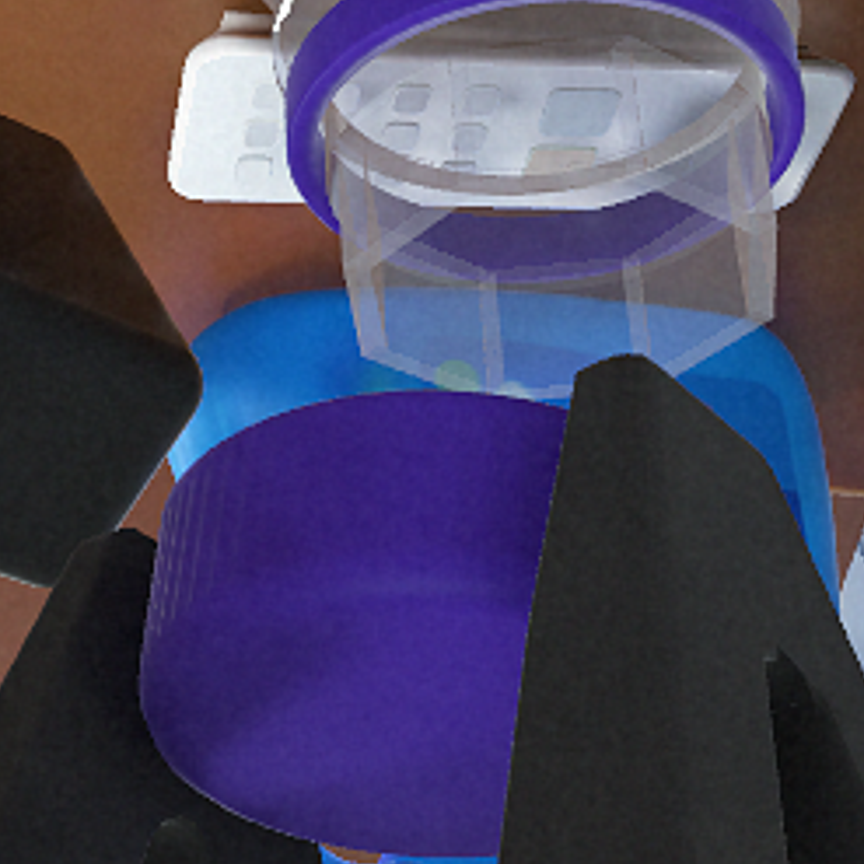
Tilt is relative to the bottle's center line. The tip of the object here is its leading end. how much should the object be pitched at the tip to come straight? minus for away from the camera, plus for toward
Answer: +5°

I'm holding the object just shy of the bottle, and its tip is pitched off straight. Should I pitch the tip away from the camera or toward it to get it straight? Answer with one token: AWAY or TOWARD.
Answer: TOWARD

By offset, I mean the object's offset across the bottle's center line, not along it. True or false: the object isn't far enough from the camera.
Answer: False

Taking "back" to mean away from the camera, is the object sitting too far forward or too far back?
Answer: too far back

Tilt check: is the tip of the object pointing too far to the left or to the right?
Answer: right

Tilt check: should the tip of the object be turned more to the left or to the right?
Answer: left

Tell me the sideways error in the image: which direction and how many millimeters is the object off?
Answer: Left, 7.9 mm
